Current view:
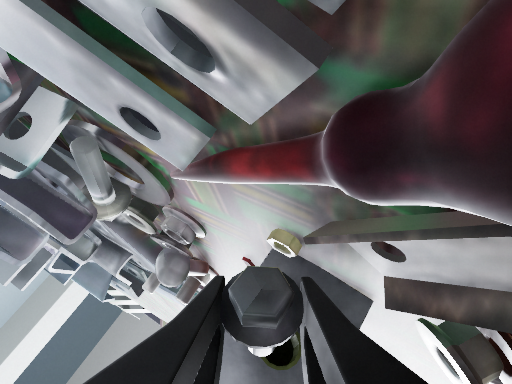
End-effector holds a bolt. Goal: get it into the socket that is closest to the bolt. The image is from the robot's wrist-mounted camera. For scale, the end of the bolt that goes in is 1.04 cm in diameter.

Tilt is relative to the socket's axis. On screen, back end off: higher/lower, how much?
Higher, 17°
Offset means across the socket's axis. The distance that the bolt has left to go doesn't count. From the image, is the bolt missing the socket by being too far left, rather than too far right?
Yes
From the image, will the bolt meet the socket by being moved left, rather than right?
No
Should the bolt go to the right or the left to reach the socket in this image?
The right
